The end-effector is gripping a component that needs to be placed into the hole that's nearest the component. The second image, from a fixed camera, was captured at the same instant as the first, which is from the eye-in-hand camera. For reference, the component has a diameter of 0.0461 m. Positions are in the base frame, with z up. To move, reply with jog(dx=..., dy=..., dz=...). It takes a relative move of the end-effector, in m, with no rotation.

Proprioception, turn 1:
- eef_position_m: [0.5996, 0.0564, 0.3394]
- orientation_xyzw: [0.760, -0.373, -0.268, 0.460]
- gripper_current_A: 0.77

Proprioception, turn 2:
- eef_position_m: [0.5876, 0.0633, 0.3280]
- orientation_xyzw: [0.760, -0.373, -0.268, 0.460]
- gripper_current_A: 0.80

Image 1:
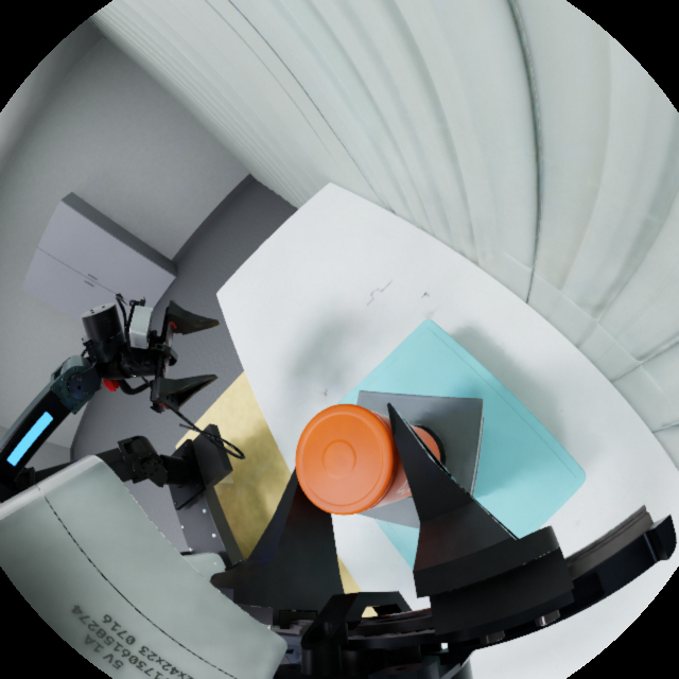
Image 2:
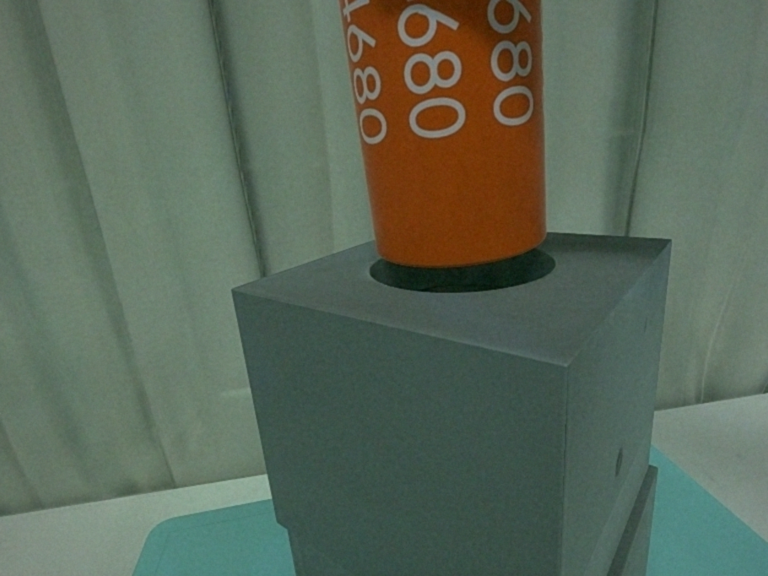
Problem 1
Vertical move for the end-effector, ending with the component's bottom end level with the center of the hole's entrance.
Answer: jog(dx=0.0000, dy=0.0000, dz=-0.0065)
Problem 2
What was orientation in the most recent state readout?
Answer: [0.760, -0.373, -0.268, 0.460]
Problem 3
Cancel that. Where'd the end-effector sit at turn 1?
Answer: [0.5996, 0.0564, 0.3394]
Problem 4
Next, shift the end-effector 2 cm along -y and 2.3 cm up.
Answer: jog(dx=0.0000, dy=-0.0200, dz=0.0230)
